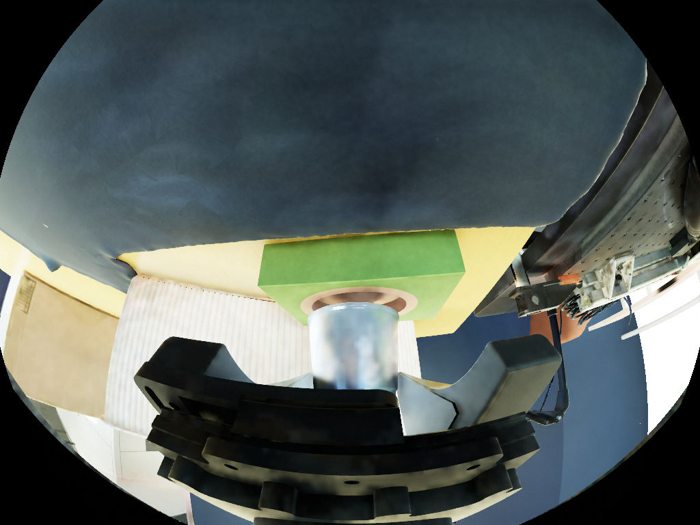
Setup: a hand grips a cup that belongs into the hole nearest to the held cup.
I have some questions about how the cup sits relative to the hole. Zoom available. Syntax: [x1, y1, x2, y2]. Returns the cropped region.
[250, 220, 450, 420]
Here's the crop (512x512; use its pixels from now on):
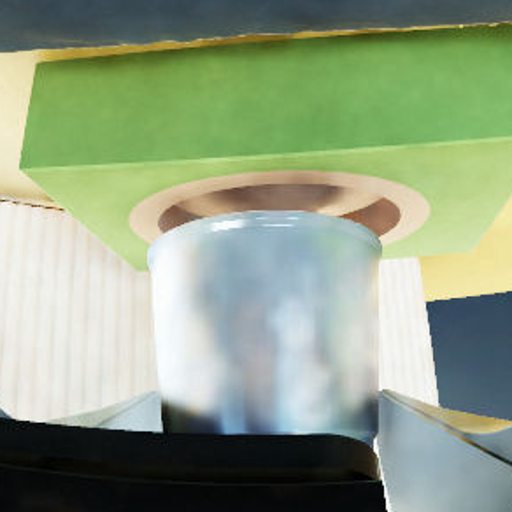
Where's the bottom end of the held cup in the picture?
(264, 257)
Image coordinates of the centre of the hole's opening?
(279, 226)
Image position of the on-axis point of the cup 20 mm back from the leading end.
(267, 324)
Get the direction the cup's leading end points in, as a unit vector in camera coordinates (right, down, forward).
[-0.03, -0.82, 0.57]
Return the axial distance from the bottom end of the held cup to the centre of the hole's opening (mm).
10.2
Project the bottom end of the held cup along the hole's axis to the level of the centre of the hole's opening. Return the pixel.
(264, 223)
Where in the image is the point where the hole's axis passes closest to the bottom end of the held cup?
(280, 259)
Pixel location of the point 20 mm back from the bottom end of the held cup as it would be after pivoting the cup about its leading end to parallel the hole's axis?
(266, 326)
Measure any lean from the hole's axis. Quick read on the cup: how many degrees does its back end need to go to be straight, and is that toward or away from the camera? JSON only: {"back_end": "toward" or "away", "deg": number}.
{"back_end": "away", "deg": 6}
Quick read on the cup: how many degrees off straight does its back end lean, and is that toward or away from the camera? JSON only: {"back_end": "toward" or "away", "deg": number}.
{"back_end": "toward", "deg": 6}
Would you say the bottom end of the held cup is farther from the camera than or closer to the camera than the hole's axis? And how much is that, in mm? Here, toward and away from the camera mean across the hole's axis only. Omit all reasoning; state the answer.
3.5 mm closer
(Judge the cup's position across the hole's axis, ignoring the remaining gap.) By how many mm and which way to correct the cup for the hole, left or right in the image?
4.5 mm right
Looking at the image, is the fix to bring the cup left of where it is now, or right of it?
The fix is to bring it right.
